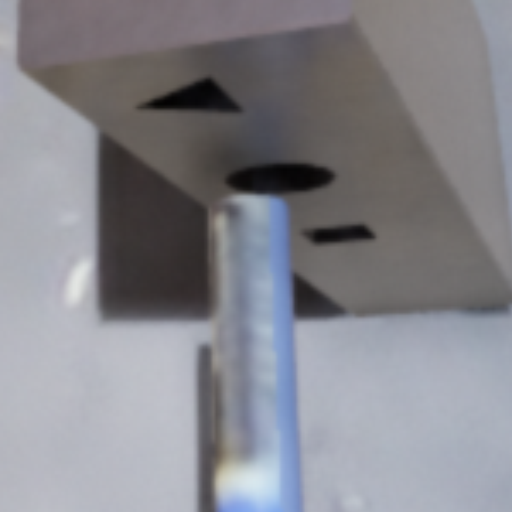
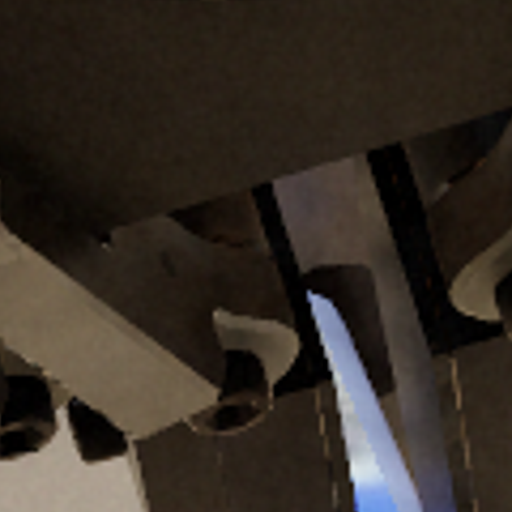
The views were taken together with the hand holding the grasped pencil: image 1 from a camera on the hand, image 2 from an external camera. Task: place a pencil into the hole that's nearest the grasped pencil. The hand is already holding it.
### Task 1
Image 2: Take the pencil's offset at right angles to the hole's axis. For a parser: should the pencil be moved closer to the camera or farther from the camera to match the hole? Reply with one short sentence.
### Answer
It should be moved farther from the camera.

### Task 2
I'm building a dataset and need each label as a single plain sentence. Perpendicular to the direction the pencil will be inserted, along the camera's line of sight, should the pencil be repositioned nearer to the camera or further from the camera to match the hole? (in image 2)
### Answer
It should be repositioned further from the camera.

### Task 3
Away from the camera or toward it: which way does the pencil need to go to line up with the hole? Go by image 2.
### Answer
away

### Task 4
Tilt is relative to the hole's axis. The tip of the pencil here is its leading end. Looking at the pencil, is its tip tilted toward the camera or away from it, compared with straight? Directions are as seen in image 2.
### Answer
away

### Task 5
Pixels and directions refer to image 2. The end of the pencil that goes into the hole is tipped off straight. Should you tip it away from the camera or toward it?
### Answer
toward

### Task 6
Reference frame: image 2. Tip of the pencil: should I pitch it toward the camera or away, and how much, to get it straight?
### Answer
Toward, 4.8°

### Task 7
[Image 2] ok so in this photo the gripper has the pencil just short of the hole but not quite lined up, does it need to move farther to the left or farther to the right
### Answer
farther to the right
